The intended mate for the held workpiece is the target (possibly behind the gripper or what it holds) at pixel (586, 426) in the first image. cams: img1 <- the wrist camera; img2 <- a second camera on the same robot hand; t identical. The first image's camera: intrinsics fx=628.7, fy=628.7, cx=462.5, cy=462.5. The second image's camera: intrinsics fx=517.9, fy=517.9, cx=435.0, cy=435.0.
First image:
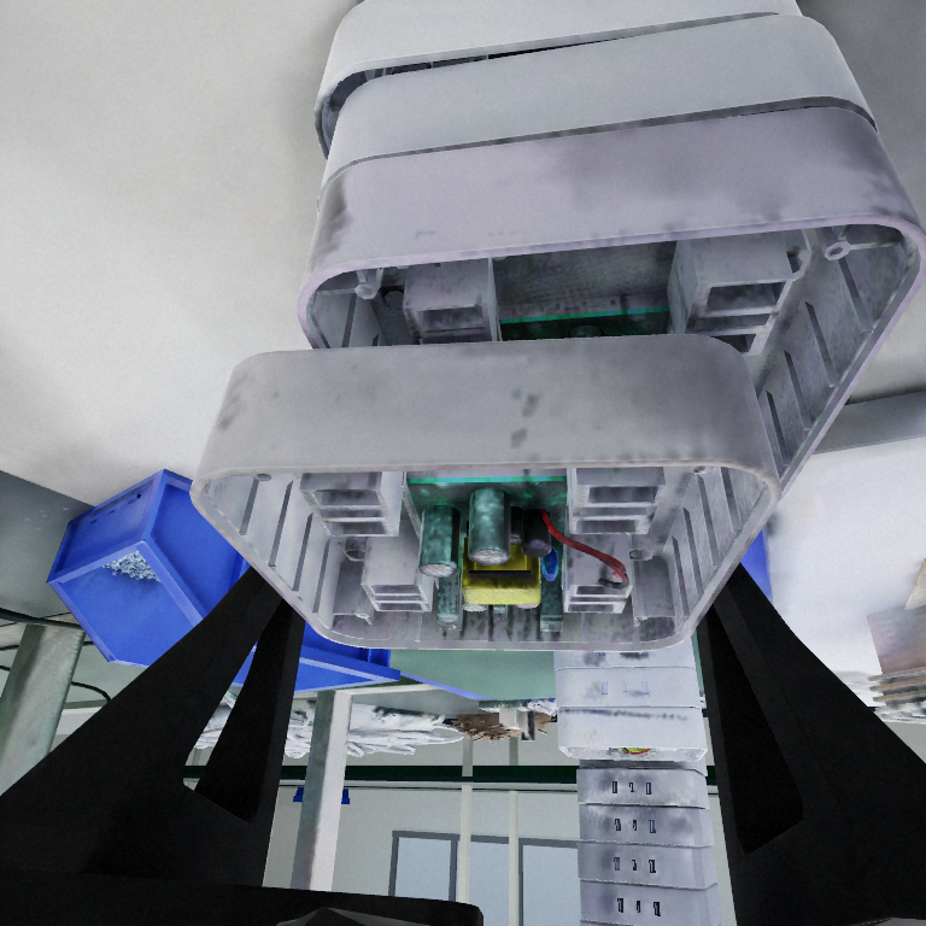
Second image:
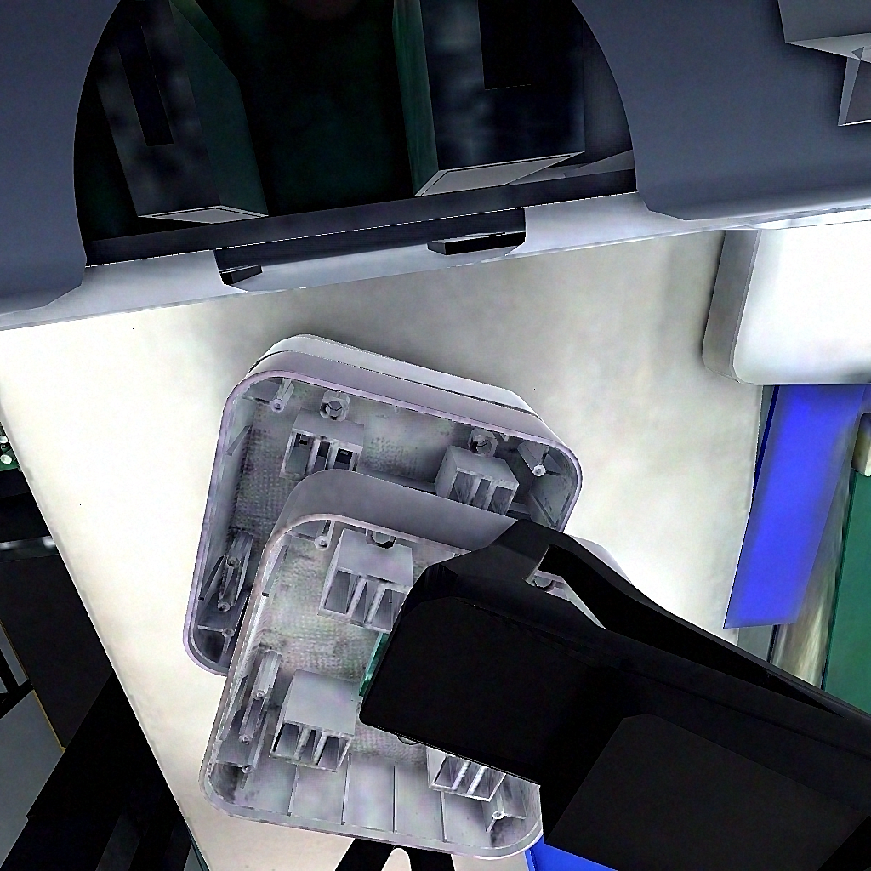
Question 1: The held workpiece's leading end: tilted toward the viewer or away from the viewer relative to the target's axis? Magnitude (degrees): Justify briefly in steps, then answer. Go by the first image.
If it were straight, the held workpiece would be seen about 63° from end-on
It's seen about 60° from end-on
Its tail end leans 63 - 60 = 3° toward the viewer, so its leading end points away from the viewer
So: away, 3°
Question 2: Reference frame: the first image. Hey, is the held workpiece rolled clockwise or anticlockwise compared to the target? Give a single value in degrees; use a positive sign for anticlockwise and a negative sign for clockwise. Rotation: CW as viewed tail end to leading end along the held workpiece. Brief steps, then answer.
Across its leading end, its midline runs from (292, 487) to (703, 480)
Matched to the target, that would run from (295, 492) to (705, 475)
So it's rolled about 3° clockwise
So: -3
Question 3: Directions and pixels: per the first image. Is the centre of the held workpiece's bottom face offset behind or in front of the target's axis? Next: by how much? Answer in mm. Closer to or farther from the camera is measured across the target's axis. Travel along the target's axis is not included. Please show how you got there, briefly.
The first image: leading end at (490, 484), target at (586, 426)
The second image: leading end at (418, 643), target at (379, 565)
Let g be the gap along the axis, d the offset away from the first image's camera, and s the offset to the right in the first image
s ≈ -20.6 mm
In the first image it looks 11.3 mm out along the axis: 0.84 g + 0.53 d + 0.05 s = 11.3
In the second image it looks 10.7 mm across the axis (right is positive): 0.95 d + 0.32 s = 10.7
Solving: g = 3.2 mm, d = 18.2 mm
So: behind, 18.2 mm
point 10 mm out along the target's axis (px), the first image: (589, 470)
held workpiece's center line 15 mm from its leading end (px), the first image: (489, 545)
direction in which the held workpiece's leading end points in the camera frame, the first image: [0.04, -0.85, 0.53]
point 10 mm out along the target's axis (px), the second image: (380, 587)
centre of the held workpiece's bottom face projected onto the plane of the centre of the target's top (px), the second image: (418, 636)
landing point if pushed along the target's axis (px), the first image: (490, 472)
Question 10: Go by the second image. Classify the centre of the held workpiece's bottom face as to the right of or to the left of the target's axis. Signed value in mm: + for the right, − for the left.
9.3
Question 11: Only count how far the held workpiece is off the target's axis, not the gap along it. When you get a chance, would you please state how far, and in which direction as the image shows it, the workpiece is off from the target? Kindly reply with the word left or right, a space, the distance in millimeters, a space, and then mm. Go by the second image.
right 9.3 mm
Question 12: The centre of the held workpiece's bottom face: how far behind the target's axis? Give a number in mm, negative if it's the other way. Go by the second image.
25.8
